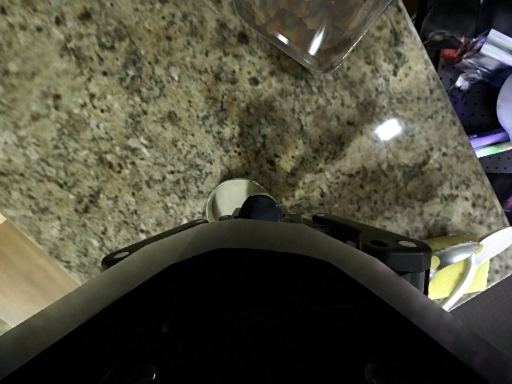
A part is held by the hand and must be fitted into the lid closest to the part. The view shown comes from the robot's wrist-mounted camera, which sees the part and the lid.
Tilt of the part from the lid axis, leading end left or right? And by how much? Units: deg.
Right, 4°
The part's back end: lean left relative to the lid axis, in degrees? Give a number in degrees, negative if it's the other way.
4
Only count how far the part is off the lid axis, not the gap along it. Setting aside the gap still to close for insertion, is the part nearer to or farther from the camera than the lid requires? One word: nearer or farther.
nearer
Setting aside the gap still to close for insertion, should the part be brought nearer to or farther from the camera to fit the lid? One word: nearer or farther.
farther
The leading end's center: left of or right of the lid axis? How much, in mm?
Right, 22.1 mm
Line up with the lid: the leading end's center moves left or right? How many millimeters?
Left, 22.1 mm
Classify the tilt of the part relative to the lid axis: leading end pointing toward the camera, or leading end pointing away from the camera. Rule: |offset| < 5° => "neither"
neither
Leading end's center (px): (260, 211)
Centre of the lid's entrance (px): (239, 211)
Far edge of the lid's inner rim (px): (238, 241)
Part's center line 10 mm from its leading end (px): (260, 213)
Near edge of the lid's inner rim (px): (241, 179)
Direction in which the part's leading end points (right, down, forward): [0.05, -0.14, 0.99]
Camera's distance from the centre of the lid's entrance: 17.0 cm
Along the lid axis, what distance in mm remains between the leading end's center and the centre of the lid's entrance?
Hard to tell from this far: roughly 0 to 18 mm. A closer look would settle it.
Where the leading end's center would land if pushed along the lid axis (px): (260, 210)
